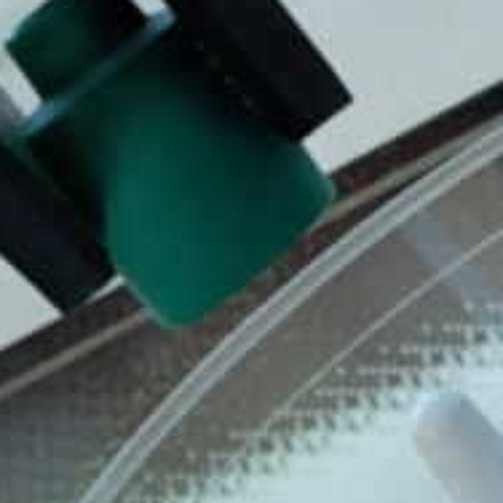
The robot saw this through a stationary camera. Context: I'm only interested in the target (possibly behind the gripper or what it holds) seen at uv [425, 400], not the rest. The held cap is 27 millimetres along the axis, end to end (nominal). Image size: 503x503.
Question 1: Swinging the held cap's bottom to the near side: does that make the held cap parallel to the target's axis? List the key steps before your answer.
If it were straight, the held cap would be seen about 74° from end-on
It's seen about 82° from end-on
Its rear end leans 82 - 74 = 8° to the far side, so its bottom points to the near side
Answer: No
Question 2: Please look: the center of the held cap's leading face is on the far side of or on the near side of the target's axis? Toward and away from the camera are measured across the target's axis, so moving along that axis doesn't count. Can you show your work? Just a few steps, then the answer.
Bottom at [254, 262], target at [425, 400]
Gap along the axis ≈ 17.2 mm
Pushed straight on, it lands at [377, 419]
Its miss has a component of 14.4 px to the far side
Scale that way ≈ 3.74 px/mm
Offset = 14.4 / 3.74 = 3.9 mm
Answer: Far side
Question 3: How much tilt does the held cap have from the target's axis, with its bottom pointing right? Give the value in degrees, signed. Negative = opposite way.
0
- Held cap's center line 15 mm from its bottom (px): [142, 119]
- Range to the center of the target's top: 39.1 cm
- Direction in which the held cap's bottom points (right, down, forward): [0.60, 0.79, 0.15]
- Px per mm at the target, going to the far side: 3.8
